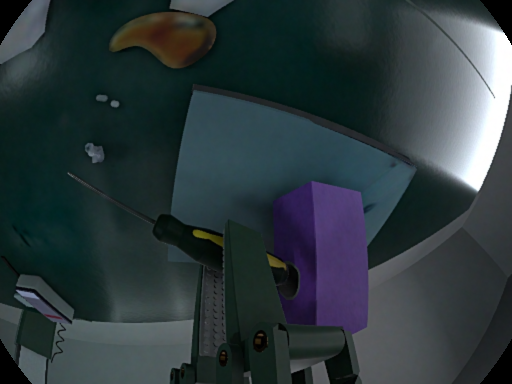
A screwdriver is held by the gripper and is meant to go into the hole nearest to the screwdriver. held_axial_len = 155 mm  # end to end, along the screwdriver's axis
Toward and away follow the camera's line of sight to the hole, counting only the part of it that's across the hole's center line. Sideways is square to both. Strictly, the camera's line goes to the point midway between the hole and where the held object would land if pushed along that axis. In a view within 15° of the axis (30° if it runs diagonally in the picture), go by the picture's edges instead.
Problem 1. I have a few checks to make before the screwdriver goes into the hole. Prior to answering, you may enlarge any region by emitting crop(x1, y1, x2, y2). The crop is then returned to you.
crop(170, 180, 340, 350)
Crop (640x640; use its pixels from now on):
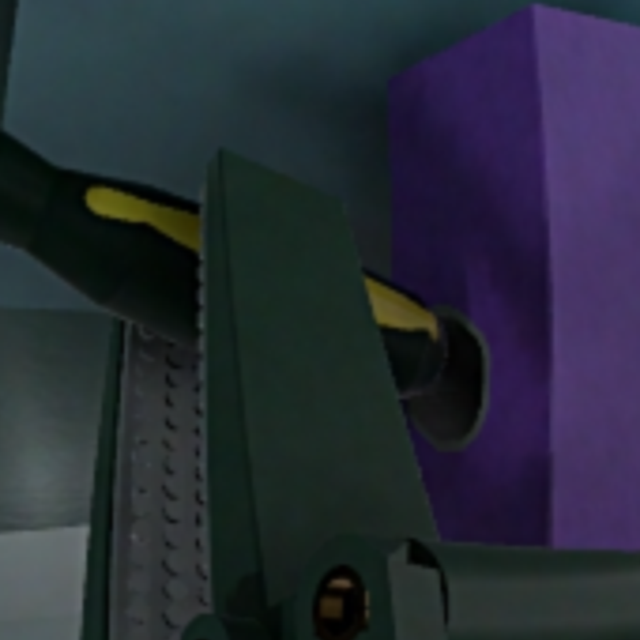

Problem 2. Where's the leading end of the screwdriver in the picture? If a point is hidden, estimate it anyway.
(427,359)

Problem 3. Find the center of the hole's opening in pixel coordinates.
(443,379)

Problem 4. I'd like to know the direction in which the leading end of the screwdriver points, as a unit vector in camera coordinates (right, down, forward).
[0.81, 0.46, 0.36]

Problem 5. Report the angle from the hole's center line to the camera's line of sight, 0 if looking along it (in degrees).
56

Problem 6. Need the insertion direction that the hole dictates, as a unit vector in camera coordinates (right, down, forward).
[0.91, 0.13, 0.40]

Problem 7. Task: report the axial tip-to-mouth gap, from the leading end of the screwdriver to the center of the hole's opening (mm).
7.6

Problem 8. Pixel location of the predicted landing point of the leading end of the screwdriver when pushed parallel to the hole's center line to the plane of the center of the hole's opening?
(460,356)

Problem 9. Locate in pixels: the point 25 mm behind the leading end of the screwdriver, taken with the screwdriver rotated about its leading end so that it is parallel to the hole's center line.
(307,366)

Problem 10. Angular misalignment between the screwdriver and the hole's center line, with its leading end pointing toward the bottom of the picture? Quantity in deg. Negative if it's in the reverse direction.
18

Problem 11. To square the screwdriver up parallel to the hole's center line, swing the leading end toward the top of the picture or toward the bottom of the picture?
up

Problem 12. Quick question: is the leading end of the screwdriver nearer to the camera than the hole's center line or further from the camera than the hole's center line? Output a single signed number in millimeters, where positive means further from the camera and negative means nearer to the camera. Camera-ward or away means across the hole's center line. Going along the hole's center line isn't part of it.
-6.6

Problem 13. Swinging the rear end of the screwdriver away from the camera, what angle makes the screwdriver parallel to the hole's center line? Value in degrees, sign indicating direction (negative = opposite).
8

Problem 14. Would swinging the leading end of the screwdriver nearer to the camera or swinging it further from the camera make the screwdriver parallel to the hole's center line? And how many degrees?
8 deg nearer
